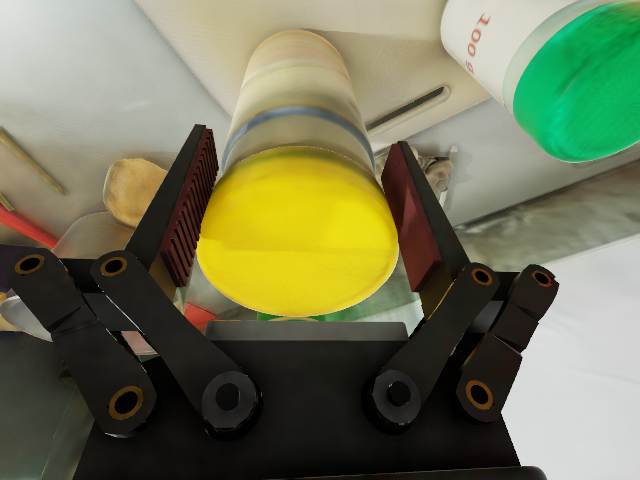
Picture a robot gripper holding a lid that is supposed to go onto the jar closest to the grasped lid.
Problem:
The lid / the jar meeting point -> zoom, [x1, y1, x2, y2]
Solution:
[150, 60, 450, 360]
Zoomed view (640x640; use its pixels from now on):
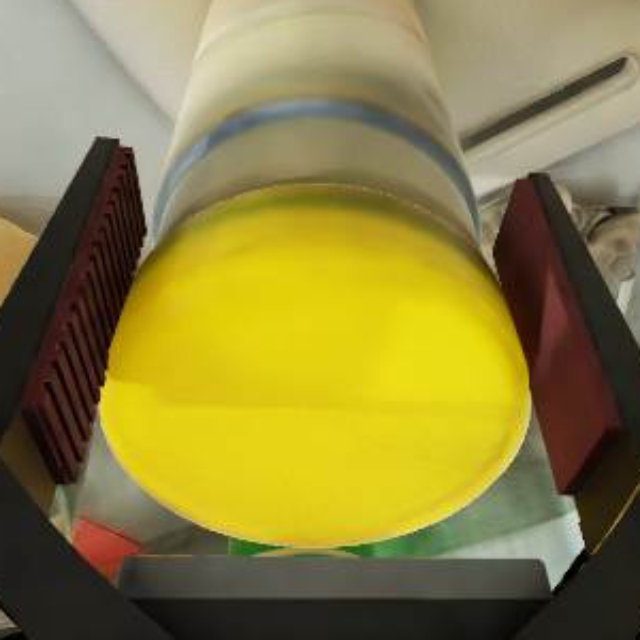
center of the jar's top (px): (321, 327)
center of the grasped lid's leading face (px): (319, 356)
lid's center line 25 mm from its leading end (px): (319, 435)
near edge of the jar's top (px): (318, 170)
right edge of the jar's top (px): (490, 325)
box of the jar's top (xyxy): [143, 173, 492, 431]
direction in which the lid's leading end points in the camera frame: [-0.05, -0.71, 0.70]
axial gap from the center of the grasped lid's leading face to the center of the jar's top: 9.0 mm
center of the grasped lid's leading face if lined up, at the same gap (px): (321, 353)
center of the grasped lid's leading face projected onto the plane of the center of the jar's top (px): (319, 331)
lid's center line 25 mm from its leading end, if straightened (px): (321, 438)
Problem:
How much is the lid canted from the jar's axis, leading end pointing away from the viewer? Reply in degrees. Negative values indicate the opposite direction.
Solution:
3
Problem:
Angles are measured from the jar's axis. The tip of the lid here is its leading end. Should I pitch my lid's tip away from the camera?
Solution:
No.
